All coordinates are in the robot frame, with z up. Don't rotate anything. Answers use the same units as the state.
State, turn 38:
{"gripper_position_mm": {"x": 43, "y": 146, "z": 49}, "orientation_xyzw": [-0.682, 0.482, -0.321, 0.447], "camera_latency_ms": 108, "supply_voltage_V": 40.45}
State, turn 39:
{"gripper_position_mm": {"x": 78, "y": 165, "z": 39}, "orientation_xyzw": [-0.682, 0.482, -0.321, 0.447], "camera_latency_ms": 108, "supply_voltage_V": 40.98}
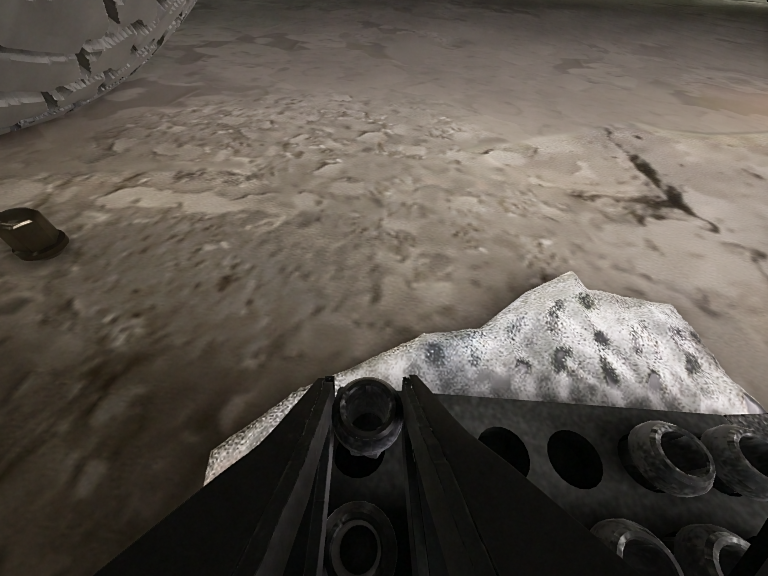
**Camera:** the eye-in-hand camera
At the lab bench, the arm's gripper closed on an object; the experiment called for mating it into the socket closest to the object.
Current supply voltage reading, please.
40.98 V
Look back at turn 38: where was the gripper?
{"x": 43, "y": 146, "z": 49}
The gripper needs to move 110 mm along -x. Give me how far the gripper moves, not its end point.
{"x": -110, "y": 0, "z": 0}
